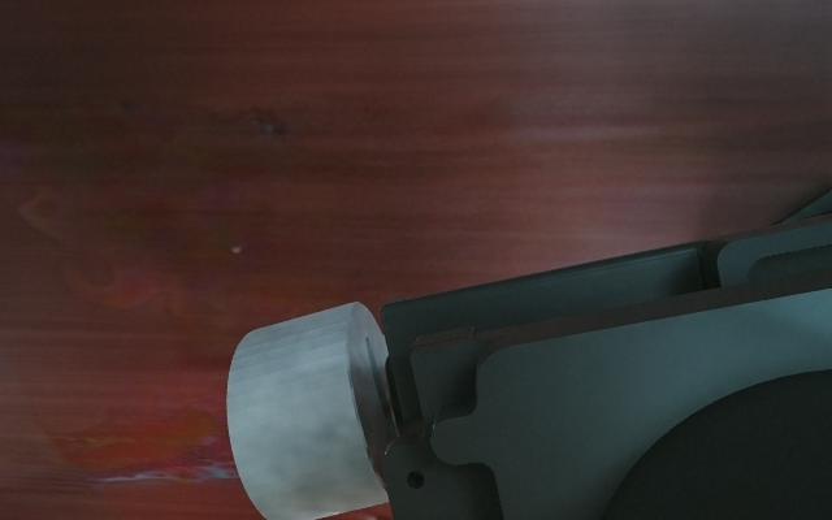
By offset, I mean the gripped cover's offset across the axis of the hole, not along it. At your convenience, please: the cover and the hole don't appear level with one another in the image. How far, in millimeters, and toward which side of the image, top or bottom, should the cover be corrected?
Toward the top, 6.0 mm
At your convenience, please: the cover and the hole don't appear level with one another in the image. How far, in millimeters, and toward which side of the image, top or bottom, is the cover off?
Toward the bottom, 6.0 mm
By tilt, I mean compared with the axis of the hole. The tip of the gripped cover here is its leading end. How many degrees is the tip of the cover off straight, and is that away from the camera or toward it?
9°, toward the camera
